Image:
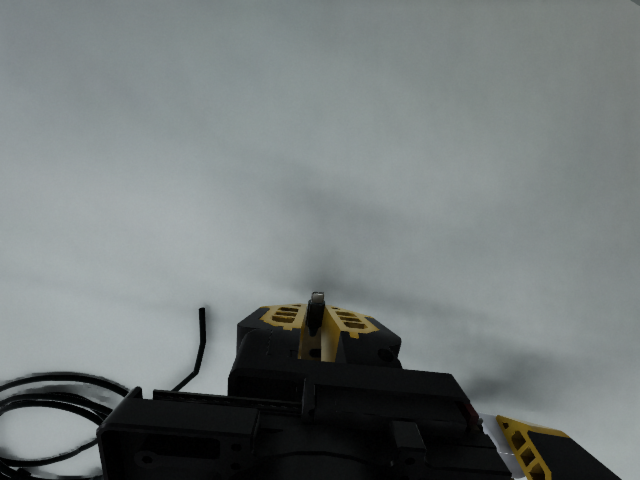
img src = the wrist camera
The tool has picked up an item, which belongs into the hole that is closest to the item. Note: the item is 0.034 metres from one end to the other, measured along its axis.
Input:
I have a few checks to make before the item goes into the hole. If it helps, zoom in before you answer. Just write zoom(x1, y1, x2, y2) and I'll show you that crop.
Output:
zoom(270, 260, 370, 360)
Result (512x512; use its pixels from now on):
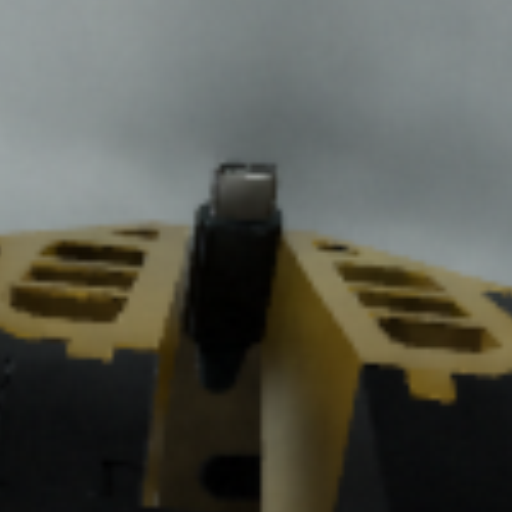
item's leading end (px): [217, 381]
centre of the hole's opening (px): [247, 476]
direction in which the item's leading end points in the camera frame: [-0.12, 0.93, 0.35]
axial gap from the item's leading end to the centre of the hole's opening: 12.5 mm
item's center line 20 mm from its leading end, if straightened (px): [234, 257]
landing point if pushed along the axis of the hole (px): [207, 453]
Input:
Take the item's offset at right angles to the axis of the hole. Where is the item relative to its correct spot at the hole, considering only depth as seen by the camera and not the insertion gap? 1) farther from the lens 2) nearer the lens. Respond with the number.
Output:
1
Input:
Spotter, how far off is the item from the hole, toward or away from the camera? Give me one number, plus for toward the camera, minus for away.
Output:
-2.8 mm
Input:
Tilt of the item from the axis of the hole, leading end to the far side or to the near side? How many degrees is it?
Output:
1.6 degrees to the far side
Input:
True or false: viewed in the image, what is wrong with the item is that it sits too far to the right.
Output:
False
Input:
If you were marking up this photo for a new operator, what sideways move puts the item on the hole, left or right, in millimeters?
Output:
Right, 6.0 mm
